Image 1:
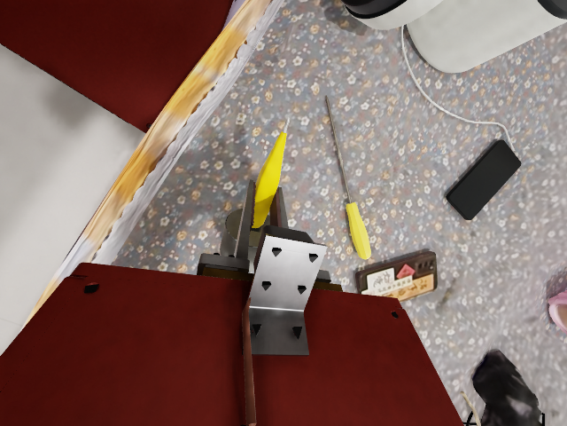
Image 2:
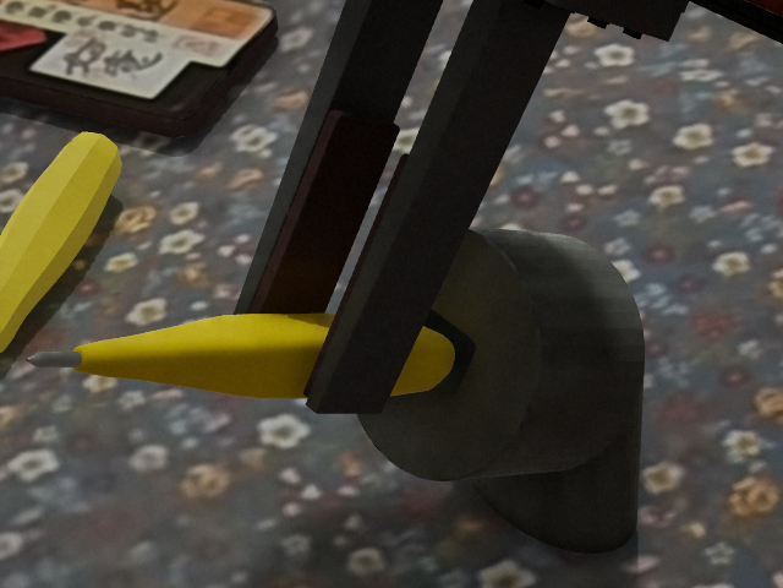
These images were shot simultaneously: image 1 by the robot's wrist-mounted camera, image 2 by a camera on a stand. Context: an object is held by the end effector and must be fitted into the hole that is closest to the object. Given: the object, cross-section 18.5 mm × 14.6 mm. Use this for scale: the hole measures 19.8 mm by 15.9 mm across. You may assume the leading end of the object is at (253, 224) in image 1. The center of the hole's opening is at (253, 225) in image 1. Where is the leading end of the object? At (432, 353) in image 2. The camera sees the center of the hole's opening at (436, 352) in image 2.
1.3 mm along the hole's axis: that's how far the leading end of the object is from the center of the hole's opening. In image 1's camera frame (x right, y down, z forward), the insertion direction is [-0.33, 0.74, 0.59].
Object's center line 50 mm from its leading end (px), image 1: (266, 186)
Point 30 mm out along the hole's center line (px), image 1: (260, 204)
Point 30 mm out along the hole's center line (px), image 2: (346, 352)
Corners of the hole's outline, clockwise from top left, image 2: (421, 300), (479, 344), (451, 405), (394, 360)
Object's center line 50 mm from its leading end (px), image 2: (275, 356)
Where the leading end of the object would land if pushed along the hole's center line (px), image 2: (436, 353)
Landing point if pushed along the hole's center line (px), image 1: (253, 225)

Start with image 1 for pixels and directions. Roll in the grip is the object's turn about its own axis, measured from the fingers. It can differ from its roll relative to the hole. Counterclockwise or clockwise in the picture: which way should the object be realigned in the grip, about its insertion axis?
clockwise

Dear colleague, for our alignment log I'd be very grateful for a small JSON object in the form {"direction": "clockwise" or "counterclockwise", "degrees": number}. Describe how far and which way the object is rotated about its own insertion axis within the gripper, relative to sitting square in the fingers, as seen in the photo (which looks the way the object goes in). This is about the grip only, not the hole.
{"direction": "counterclockwise", "degrees": 8}

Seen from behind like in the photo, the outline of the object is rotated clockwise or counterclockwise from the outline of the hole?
counterclockwise

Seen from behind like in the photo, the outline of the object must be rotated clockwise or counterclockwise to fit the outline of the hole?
clockwise

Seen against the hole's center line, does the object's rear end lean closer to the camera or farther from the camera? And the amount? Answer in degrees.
0°
